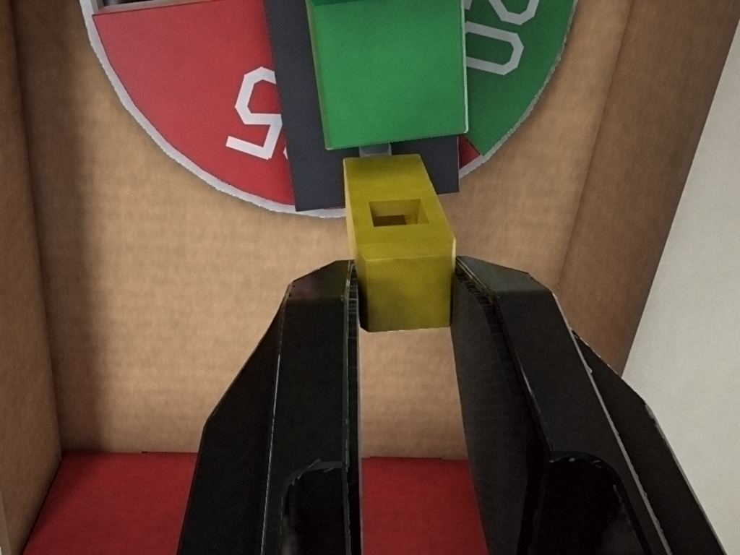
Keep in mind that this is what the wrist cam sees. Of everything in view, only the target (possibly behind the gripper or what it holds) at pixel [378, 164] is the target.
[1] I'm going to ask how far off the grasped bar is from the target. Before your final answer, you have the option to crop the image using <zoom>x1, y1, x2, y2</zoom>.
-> <zoom>280, 40, 500, 260</zoom>
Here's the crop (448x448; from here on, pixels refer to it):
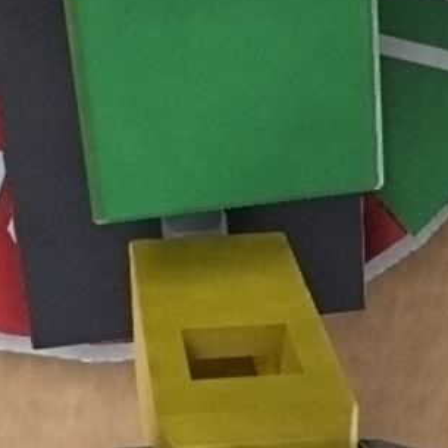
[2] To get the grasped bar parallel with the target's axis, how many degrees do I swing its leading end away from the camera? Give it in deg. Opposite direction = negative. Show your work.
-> Leading end at [208, 307]
20 mm back along its center line: [232, 401]
If it were straight, that would be at [234, 398]
The difference has a component of 2.4 px farther from the camera
At about 11.19 px/mm, that's 2.4 / 11.19 = 0.2 mm
Its rear end leans asin(0.2 / 20) = 1° that way, so its leading end points closer to the camera
Final answer: 1
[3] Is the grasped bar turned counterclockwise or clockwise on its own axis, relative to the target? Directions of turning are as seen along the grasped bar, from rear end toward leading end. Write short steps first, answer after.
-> Across its leading end, its midline runs from [132, 312] to [283, 303]
Matched to the target, that would run from [133, 316] to [283, 298]
So it's rolled about 3° clockwise
Final answer: Clockwise
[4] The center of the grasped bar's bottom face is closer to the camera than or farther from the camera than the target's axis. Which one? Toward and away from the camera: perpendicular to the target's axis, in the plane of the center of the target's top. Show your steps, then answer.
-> Leading end at [208, 307], target at [200, 253]
Gap along the axis ≈ 23.0 mm
Pushed straight on, it lands at [185, 228]
Its miss has a component of 28.4 px closer to the camera
Scale that way ≈ 8.95 px/mm
Offset = 28.4 / 8.95 = 3.2 mm
Final answer: Closer
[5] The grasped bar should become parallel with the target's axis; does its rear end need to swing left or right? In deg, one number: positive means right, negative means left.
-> 1
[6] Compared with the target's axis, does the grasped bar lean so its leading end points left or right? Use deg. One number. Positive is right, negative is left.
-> 1
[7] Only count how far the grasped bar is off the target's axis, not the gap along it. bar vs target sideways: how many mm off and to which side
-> 0.7 mm, left
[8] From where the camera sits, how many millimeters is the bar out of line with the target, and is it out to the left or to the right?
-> 0.7 mm, to the left
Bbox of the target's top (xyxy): [170, 224, 229, 281]
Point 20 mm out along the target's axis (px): [221, 323]
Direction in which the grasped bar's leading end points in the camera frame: [-0.08, -0.48, 0.87]
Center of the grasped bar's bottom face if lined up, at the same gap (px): [225, 335]
